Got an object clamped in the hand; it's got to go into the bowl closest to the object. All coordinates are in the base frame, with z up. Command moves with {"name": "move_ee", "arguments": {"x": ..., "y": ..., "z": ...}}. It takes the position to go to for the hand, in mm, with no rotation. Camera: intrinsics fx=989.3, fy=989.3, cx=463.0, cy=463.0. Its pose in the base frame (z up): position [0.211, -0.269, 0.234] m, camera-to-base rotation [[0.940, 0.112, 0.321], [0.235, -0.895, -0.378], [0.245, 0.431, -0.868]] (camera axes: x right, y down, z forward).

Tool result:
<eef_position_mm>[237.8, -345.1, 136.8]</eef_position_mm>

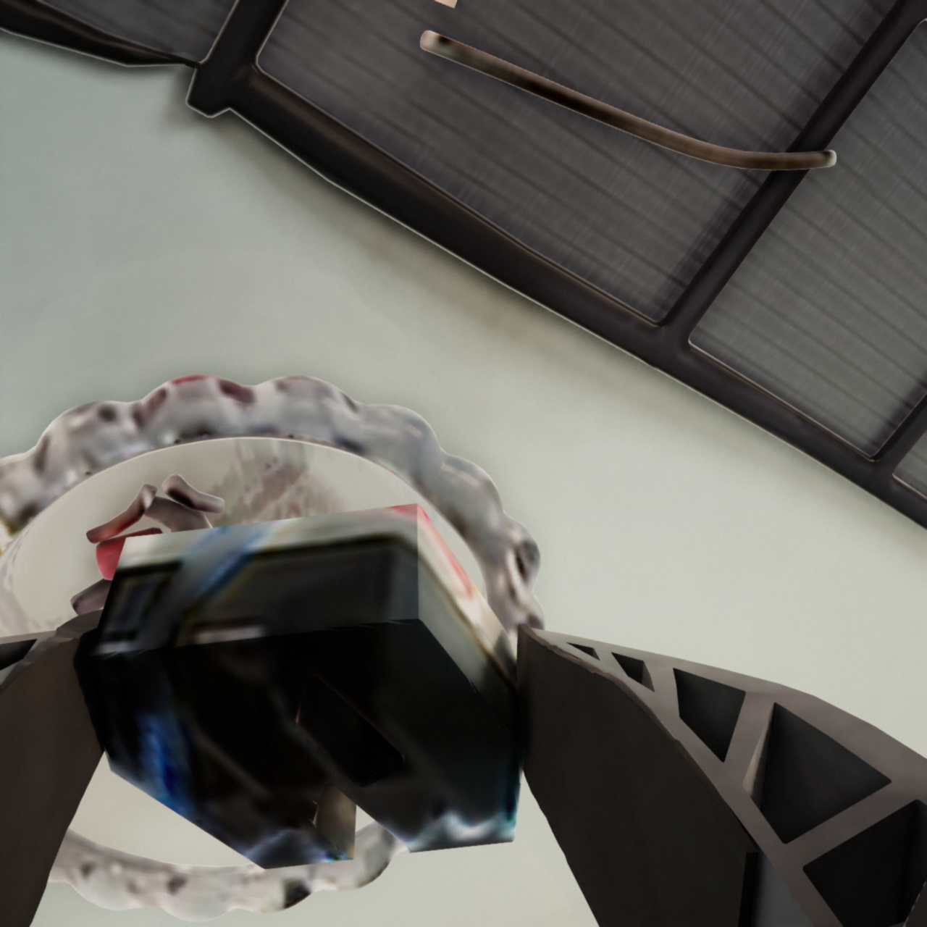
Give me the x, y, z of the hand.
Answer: [237.8, -345.1, 136.8]
